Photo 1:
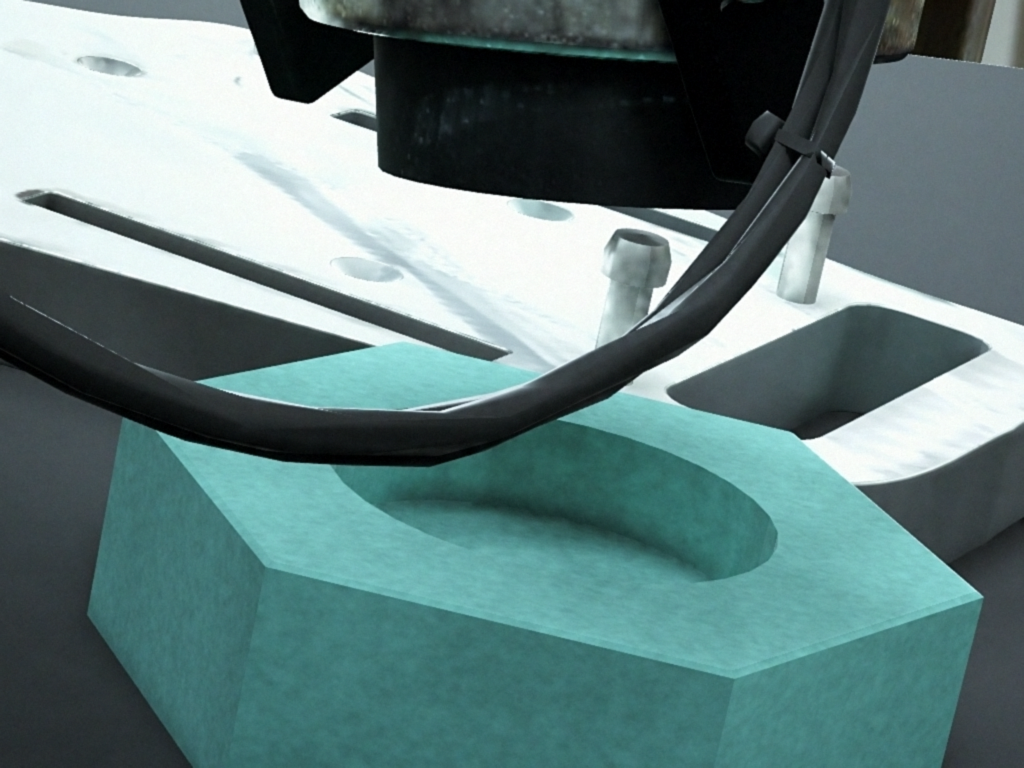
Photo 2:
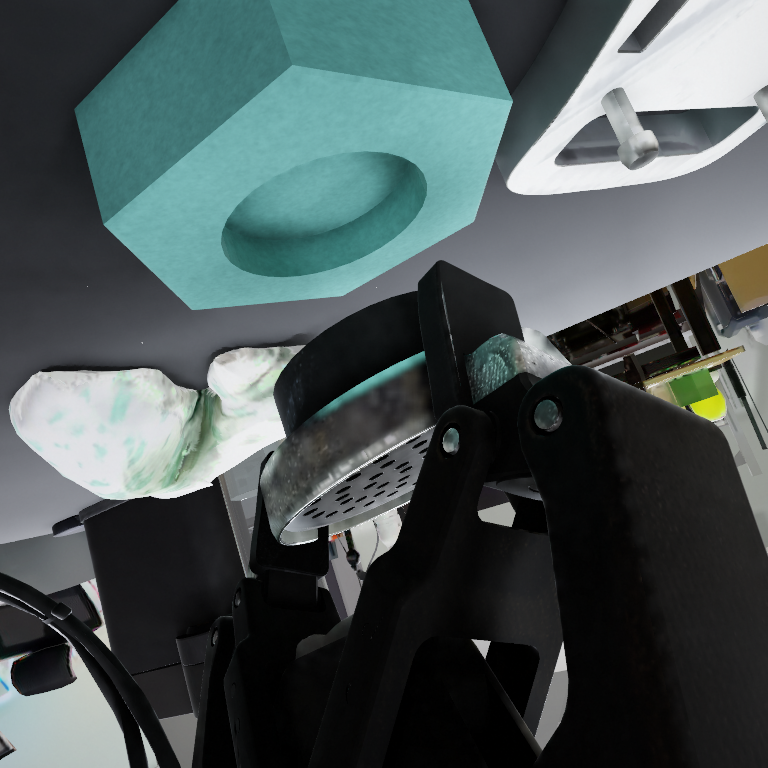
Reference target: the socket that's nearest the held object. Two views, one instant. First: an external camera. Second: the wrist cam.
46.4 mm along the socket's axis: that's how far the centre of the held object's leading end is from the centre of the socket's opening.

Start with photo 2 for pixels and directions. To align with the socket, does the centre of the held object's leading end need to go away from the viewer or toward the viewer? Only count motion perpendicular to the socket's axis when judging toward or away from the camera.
away
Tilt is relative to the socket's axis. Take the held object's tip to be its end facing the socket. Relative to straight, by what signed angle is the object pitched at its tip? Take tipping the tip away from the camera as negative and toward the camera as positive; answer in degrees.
-8°
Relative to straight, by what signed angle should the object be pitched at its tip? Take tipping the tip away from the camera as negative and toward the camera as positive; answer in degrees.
+8°
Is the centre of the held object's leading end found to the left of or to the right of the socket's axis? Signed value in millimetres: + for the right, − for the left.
-0.2
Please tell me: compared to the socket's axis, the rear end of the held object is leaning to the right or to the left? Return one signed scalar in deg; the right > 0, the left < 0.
9
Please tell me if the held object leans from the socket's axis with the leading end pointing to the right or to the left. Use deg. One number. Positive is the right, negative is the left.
-9
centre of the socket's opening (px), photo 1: (552, 491)
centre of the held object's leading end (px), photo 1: (595, 183)
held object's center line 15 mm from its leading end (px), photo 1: (602, 77)
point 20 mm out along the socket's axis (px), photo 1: (580, 362)
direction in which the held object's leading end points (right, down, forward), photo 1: [-0.06, 0.99, 0.15]
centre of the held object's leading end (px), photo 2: (371, 357)
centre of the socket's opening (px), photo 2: (327, 224)
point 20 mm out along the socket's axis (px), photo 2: (346, 280)
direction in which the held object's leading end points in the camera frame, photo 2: [-0.45, -0.83, 0.33]
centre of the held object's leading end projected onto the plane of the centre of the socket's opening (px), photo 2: (324, 219)
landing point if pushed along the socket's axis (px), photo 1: (530, 486)
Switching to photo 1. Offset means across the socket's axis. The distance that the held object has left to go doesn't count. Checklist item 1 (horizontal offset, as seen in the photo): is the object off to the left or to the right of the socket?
Left
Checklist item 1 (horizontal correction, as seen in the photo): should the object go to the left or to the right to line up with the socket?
Right
